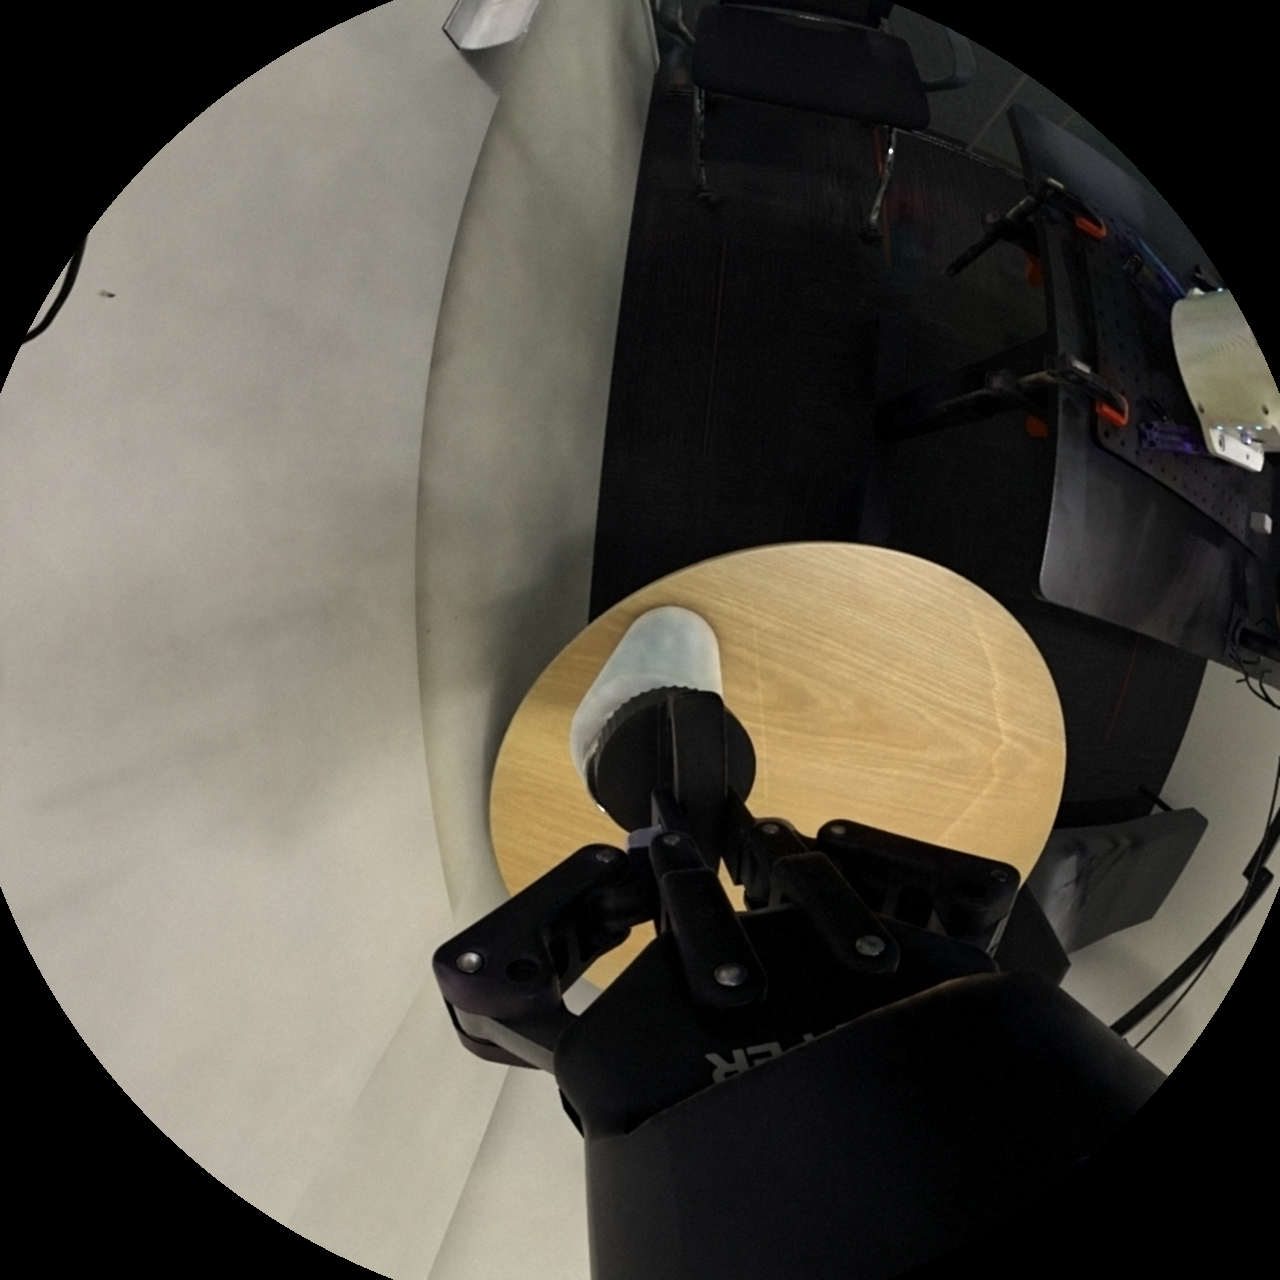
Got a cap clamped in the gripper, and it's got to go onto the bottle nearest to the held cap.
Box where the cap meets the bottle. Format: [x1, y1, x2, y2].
[550, 560, 870, 880]
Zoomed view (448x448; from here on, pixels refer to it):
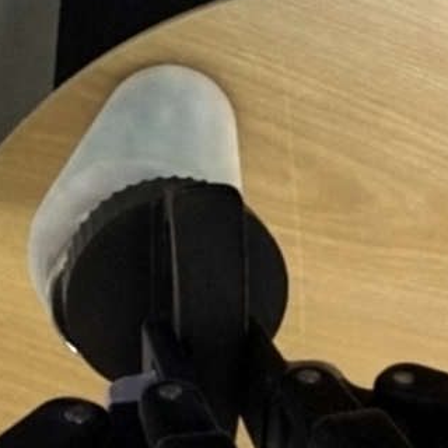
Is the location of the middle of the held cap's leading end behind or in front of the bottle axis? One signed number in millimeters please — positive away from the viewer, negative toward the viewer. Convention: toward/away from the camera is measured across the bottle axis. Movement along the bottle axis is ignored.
-24.2
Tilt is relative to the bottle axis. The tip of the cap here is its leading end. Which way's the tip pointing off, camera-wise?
Away from the camera.
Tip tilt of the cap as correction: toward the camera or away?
As correction, the tip should be tilted 7° toward the camera.
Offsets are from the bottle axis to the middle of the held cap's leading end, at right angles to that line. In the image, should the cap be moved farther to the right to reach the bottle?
No
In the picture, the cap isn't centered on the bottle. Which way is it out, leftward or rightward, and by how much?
Rightward, 12.7 mm
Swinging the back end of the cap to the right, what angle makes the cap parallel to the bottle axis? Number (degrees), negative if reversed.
-12
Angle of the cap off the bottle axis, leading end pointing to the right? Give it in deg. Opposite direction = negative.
-12
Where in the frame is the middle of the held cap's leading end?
(169, 276)
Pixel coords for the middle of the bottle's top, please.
(123, 311)
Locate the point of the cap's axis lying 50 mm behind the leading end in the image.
(199, 353)
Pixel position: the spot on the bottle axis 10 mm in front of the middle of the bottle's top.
(119, 326)
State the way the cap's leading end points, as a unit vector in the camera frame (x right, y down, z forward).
[-0.10, -0.17, 0.98]
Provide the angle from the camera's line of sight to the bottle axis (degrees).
33°
